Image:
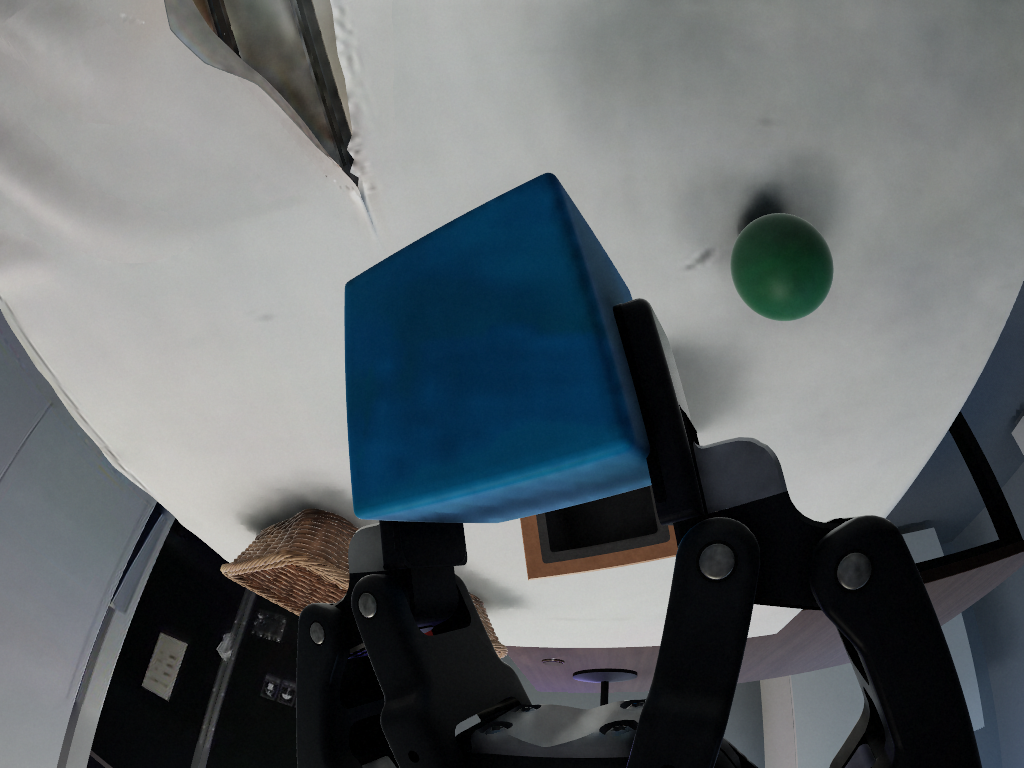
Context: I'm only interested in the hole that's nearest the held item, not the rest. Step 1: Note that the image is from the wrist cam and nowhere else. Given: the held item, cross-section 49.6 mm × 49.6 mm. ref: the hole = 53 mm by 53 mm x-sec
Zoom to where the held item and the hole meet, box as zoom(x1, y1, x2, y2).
zoom(260, 178, 850, 768)
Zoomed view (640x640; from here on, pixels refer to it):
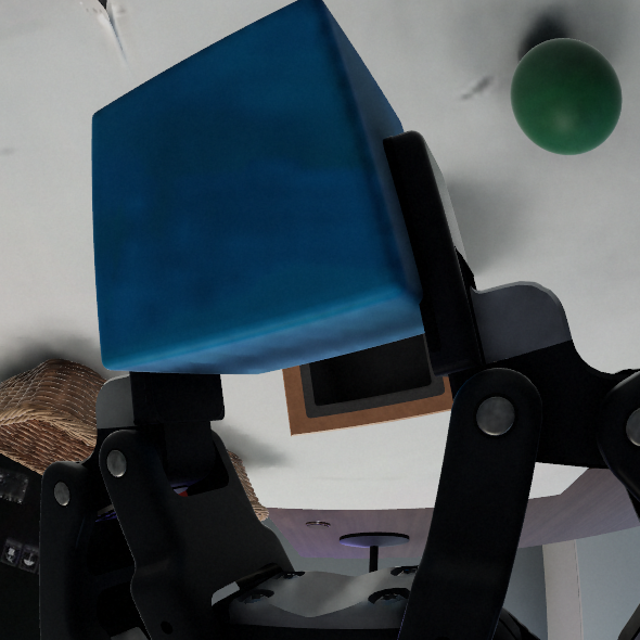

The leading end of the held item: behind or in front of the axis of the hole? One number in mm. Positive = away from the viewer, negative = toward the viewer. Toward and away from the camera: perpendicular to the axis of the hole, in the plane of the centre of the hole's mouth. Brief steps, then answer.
Leading end at (329, 248), hole at (361, 336)
Gap along the axis ≈ 105.4 mm
Pushed straight in, it lands at (425, 309)
Its miss has a component of 48.2 px toward the viewer
Scale that way ≈ 2.23 px/mm
Offset = 48.2 / 2.23 = 21.6 mm
Final answer: -21.6

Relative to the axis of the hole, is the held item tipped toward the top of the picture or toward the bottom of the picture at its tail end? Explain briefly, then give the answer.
Leading end at (329, 248)
30 mm back along its center line: (266, 212)
If it were straight, that would be at (265, 207)
The difference has a component of 4.4 px toward the bottom of the picture
At about 5.5 px/mm, that's 4.4 / 5.5 = 0.8 mm
Its tail end leans asin(0.8 / 30) = 2° that way, so its leading end points toward the top of the picture
Final answer: down

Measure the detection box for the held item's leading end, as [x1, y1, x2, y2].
[225, 119, 461, 375]

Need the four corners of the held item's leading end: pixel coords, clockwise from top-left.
(225, 189), (400, 119), (461, 323), (255, 375)

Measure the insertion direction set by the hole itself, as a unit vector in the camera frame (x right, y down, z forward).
[0.48, 0.29, 0.83]

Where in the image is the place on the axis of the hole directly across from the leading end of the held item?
(224, 298)
